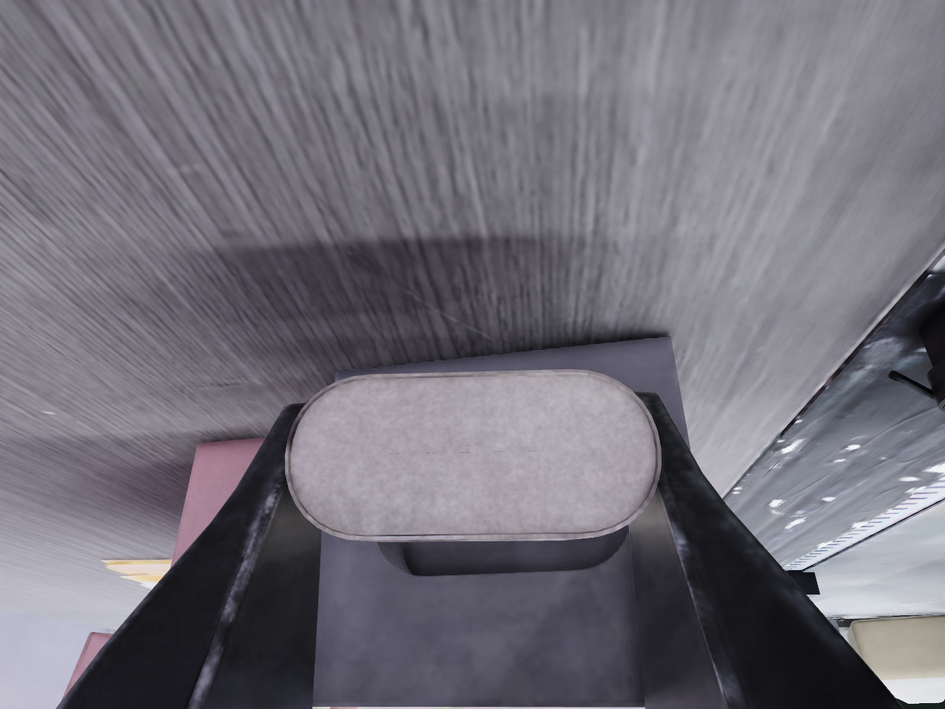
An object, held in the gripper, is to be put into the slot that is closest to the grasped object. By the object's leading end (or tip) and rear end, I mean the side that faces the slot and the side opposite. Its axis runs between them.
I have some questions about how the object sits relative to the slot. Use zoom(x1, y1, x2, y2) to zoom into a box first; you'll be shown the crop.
zoom(190, 189, 710, 709)
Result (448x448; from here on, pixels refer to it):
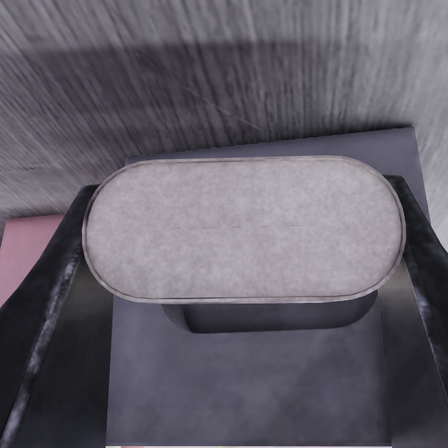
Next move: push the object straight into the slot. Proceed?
Not yet. Tilt the object's rear end 9° left and 12° toward the top of the picture, pivoting on its leading end. Move the object 2.7 mm toward the bottom of the picture. Then slide it straight in.
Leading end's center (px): (249, 246)
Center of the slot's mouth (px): (265, 277)
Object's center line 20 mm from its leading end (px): (246, 238)
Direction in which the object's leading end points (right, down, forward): [0.05, 0.29, 0.96]
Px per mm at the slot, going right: 3.0
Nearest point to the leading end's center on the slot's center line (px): (250, 255)
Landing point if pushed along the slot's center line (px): (264, 269)
